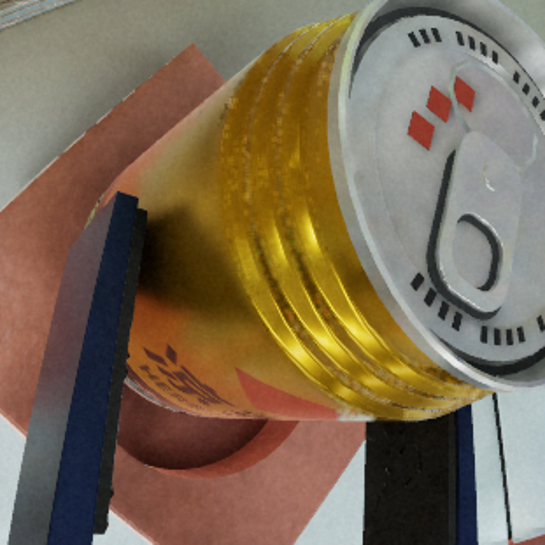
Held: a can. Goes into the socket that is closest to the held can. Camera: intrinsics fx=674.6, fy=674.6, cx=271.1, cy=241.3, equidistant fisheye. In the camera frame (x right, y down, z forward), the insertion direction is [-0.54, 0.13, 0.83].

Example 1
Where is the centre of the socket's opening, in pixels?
(209, 342)

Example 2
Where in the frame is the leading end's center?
(206, 280)

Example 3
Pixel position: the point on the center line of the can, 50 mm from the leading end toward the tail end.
(331, 235)

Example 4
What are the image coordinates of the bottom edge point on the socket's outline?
(224, 476)

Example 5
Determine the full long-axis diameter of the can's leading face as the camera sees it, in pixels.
267 px

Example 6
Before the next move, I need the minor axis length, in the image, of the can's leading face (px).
236 px

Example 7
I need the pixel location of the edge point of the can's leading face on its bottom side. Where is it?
(224, 414)

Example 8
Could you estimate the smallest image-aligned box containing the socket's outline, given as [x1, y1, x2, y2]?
[76, 207, 321, 478]

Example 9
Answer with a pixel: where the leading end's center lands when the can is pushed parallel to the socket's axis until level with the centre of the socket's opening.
(197, 281)

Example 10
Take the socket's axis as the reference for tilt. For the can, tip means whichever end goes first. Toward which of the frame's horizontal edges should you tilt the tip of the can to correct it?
Toward the top edge

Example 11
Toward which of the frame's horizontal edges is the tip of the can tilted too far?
Toward the bottom edge

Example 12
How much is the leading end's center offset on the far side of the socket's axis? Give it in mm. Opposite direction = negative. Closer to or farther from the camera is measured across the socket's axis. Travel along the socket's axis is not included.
-1.8
